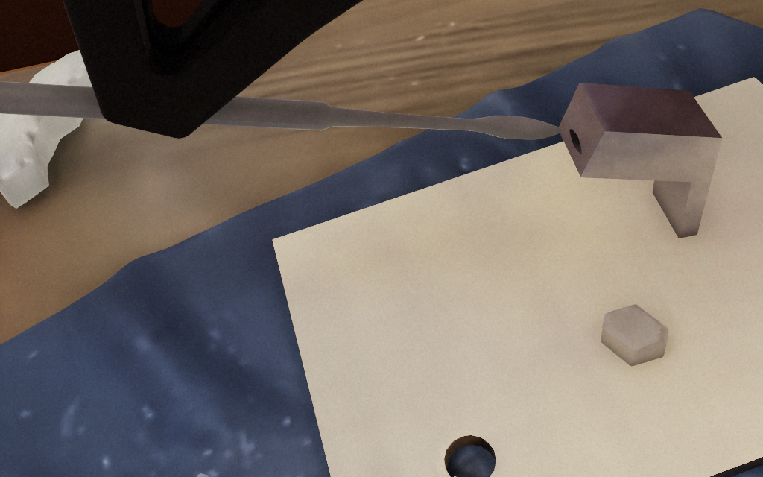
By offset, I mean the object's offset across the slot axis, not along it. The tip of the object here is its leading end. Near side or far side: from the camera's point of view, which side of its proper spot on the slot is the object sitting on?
Near side
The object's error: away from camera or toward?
Toward the camera.
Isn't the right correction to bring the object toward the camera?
No
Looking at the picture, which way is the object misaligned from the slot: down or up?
Up
